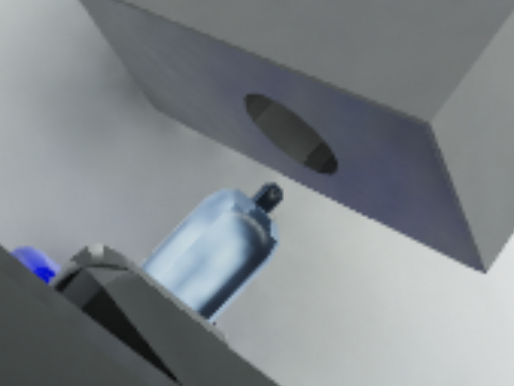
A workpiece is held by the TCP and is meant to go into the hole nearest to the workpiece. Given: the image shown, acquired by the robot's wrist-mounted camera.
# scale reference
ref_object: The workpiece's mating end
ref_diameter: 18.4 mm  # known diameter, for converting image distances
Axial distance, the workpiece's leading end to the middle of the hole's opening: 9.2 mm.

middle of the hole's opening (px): [290, 134]
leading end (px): [278, 186]
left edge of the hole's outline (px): [244, 96]
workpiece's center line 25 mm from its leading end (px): [193, 275]
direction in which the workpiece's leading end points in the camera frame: [0.69, -0.71, 0.15]
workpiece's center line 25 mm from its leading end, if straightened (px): [200, 280]
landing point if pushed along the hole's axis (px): [306, 153]
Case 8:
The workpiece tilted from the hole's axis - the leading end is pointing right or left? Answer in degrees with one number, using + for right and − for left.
4
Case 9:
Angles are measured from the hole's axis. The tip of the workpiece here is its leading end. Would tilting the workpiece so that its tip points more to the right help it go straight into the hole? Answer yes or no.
no
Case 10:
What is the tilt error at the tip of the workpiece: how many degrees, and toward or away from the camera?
13° toward the camera
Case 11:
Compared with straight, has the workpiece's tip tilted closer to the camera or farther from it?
Closer to the camera.
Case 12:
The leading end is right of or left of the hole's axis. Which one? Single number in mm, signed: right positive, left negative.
5.0
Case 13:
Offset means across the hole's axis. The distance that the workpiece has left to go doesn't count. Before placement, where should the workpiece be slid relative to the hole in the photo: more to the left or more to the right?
It should be slid more to the left.
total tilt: 14°
